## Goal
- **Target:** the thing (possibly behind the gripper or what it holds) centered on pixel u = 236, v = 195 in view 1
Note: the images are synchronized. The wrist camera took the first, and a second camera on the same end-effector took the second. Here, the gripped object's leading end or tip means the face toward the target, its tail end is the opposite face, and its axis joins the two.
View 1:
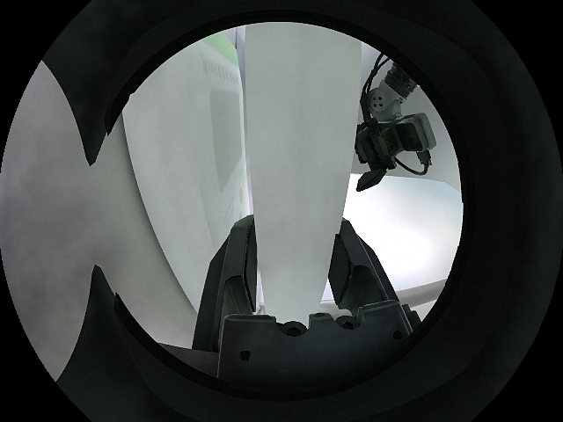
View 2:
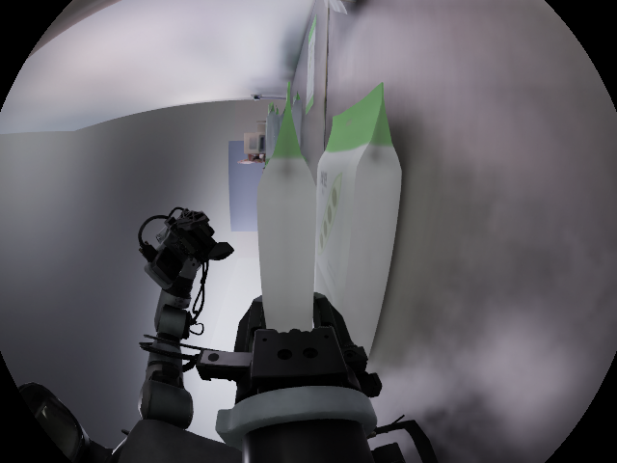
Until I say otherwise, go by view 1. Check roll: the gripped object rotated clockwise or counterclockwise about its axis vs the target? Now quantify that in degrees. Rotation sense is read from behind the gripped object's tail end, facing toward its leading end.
1° counterclockwise
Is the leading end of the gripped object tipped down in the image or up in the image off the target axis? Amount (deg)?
1° down
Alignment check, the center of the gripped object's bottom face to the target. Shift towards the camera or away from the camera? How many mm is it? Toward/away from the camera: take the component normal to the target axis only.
19.4 mm away
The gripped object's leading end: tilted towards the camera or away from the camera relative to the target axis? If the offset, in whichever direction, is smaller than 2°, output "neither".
neither
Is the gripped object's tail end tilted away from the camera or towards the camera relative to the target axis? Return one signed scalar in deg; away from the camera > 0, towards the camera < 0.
0
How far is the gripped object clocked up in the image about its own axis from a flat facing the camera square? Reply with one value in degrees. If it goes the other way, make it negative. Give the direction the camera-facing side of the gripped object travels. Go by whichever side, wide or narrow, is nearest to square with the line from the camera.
-26
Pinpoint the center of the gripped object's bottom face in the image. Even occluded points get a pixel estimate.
(262, 185)
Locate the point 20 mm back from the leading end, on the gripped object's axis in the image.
(291, 184)
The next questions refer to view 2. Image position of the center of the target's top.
(325, 259)
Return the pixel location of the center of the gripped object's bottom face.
(303, 280)
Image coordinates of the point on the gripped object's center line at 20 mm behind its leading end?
(281, 281)
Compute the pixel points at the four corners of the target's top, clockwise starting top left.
(317, 163), (355, 165), (332, 373), (311, 298)
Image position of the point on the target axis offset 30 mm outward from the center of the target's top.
(294, 260)
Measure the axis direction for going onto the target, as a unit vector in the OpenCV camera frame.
[0.99, -0.01, 0.14]
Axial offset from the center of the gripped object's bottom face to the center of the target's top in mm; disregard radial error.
22.7 mm
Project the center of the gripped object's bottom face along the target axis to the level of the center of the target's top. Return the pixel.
(327, 279)
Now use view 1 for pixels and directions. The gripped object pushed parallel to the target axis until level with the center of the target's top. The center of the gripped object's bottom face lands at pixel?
(230, 186)
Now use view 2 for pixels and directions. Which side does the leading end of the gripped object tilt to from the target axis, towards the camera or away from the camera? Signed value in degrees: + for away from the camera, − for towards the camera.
-1
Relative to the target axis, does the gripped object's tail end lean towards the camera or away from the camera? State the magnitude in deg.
1° away
